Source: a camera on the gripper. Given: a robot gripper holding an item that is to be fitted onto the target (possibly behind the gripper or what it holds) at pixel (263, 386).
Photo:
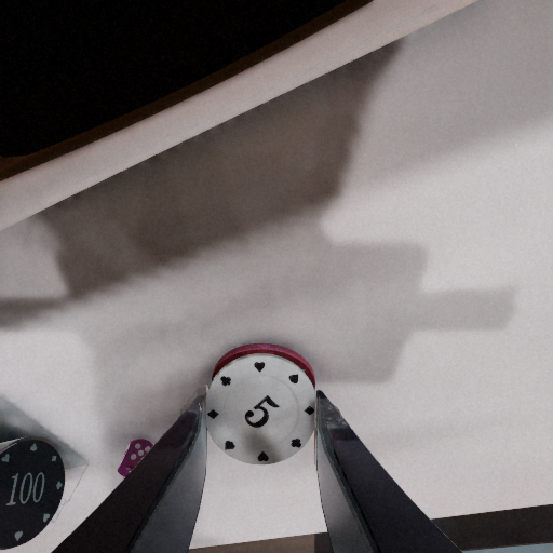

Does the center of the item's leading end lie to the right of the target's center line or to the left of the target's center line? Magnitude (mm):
0 mm
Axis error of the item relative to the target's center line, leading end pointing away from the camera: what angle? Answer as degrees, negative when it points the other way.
26.7
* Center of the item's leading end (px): (261, 407)
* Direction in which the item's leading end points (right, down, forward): [-0.01, -0.09, 1.00]
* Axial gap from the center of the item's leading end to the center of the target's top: 9 mm
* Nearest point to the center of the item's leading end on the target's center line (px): (261, 407)
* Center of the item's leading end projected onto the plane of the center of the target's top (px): (263, 385)
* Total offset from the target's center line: 0 mm
